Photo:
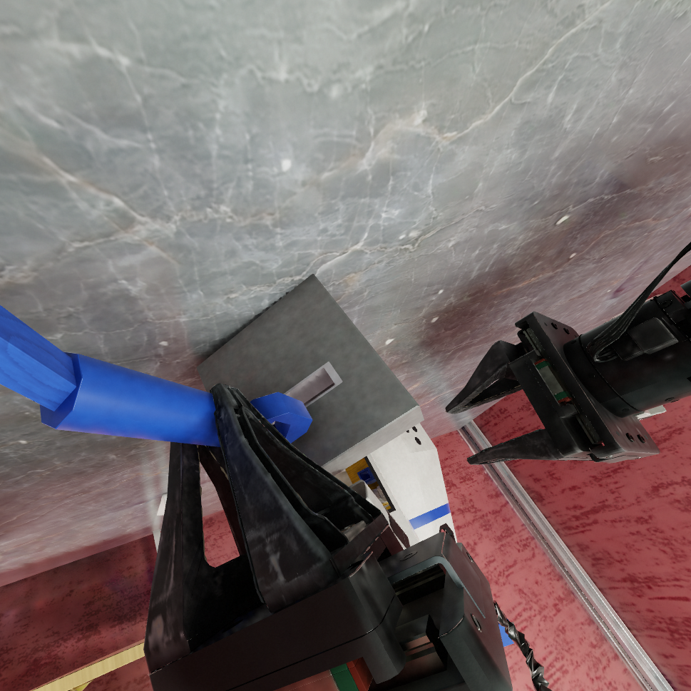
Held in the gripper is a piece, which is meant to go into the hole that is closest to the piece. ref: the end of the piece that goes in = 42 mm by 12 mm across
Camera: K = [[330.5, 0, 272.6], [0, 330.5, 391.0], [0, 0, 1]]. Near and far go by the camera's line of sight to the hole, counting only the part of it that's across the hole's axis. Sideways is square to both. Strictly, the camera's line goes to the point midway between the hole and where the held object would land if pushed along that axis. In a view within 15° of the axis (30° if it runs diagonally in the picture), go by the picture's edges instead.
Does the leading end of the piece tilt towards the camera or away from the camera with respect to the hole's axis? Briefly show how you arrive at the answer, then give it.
Leading end at (285, 434)
50 mm back along its center line: (227, 422)
If it were straight, that would be at (236, 414)
The difference has a component of 4.2 px away from the camera
At about 1.89 px/mm, that's 4.2 / 1.89 = 2.2 mm
Its back end leans asin(2.2 / 50) = 3° that way, so its leading end points towards the camera
=> towards
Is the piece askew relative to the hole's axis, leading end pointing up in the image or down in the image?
up
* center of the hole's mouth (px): (298, 397)
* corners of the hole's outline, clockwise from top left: (265, 409), (323, 367), (335, 384), (274, 426)
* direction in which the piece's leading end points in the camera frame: [0.53, 0.21, 0.82]
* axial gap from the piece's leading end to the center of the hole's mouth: 5.5 mm
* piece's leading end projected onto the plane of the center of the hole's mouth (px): (289, 436)
